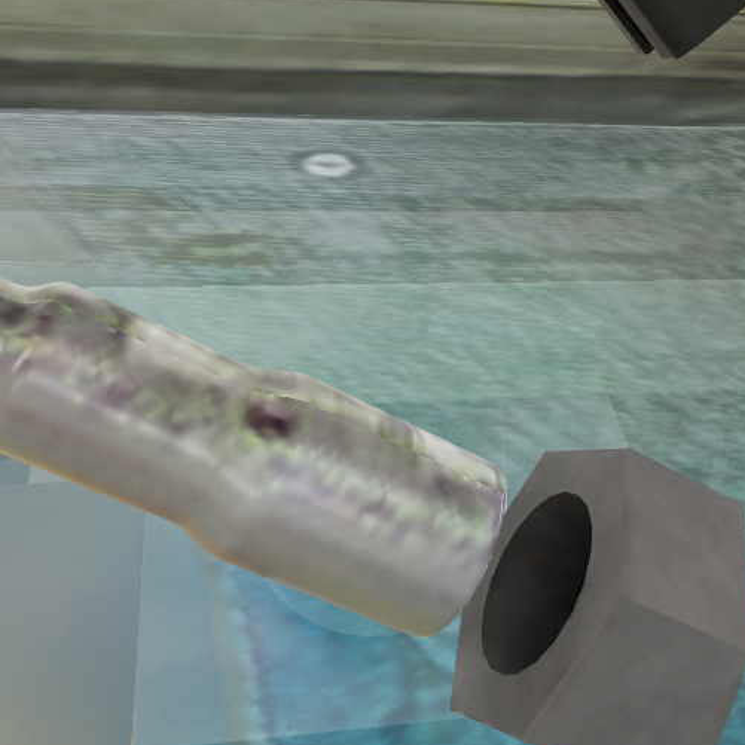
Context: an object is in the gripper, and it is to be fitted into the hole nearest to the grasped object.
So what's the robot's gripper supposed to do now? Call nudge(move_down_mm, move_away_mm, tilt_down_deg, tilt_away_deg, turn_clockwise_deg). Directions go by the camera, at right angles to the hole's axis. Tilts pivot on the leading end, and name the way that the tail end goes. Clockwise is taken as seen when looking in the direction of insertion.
nudge(-0.2, -1.8, 1, -1, 0)
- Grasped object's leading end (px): [456, 549]
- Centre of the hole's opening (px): [534, 581]
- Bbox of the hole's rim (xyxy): [481, 492, 592, 675]
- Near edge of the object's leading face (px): [492, 565]
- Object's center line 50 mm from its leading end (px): [79, 383]
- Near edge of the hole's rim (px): [577, 599]
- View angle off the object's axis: 68 deg
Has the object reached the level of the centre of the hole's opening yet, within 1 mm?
No
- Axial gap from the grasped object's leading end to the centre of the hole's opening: 11.1 mm
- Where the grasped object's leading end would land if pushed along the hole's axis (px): [527, 580]
